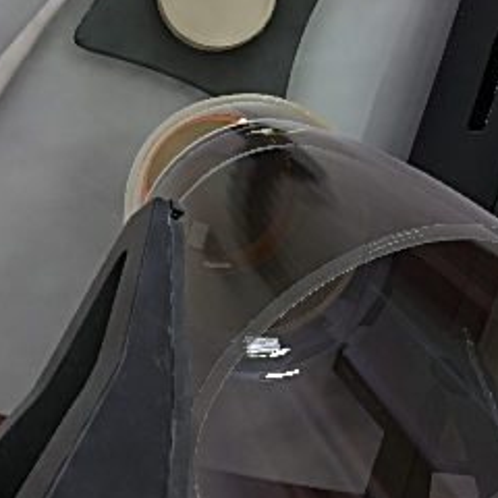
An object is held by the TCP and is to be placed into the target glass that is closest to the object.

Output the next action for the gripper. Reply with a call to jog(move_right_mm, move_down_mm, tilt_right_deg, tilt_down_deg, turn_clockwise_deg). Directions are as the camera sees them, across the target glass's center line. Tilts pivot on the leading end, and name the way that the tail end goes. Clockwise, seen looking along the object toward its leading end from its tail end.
jog(2.2, -0.6, -6, -13, 0)
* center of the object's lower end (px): [257, 238]
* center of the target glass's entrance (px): [250, 220]
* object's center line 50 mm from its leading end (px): [336, 342]
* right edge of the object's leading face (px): [369, 227]
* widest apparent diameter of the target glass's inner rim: 235 px
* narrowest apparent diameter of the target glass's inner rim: 228 px
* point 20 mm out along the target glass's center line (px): [264, 233]
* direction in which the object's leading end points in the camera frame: [-0.34, -0.27, 0.90]
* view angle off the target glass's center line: 14°

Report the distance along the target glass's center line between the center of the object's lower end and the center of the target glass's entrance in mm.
Can't tell exactly from nearly end-on: probably 20 to 40 mm. A look from the side would help.
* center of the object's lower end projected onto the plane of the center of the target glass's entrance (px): [242, 223]
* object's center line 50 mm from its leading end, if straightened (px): [310, 289]
